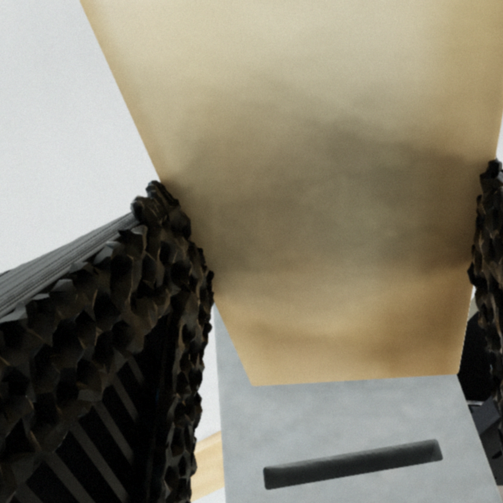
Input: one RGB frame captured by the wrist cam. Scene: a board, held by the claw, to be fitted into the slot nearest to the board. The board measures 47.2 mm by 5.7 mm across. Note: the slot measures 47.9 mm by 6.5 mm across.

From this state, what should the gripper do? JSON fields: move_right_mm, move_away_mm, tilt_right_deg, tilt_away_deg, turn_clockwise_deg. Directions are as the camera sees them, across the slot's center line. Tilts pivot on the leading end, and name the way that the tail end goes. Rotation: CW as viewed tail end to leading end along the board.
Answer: {"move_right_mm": 1.1, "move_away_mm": -7.0, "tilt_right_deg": 5, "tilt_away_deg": 5, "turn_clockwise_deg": -9}
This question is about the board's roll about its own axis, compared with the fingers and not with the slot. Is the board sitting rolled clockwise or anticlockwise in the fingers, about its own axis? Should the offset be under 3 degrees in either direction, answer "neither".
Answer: neither
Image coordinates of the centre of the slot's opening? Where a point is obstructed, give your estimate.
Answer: [353, 463]
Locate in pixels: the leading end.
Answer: [353, 370]
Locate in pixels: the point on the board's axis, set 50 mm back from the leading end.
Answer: [333, 220]
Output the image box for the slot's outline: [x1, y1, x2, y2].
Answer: [262, 438, 443, 490]
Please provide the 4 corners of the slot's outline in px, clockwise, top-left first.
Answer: [262, 467], [437, 438], [443, 460], [265, 490]
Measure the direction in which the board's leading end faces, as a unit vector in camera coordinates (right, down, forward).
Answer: [0.09, 0.55, 0.83]
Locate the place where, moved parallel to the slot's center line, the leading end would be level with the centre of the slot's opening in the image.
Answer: [350, 439]
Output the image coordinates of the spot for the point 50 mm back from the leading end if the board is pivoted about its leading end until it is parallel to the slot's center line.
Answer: [360, 200]
